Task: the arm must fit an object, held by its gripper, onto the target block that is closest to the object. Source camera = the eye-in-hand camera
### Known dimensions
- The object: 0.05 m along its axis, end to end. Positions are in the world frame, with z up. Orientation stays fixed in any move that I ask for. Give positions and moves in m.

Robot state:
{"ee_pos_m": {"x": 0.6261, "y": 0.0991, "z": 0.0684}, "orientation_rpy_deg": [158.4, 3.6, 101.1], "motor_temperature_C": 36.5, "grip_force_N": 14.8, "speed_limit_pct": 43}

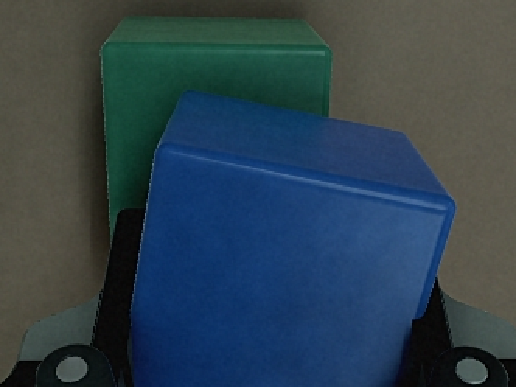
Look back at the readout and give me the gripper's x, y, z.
{"x": 0.6261, "y": 0.0991, "z": 0.0684}

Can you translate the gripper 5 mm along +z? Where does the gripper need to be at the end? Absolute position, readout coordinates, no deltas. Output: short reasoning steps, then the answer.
Now at {"x": 0.6261, "y": 0.0991, "z": 0.0684}
Move by {"x": 0.0000, "y": 0.0000, "z": 0.0050}
x: 0.6261 + 0.0000 = 0.6261
y: 0.0991 + 0.0000 = 0.0991
z: 0.0684 + 0.0050 = 0.0734
Answer: {"x": 0.6261, "y": 0.0991, "z": 0.0734}
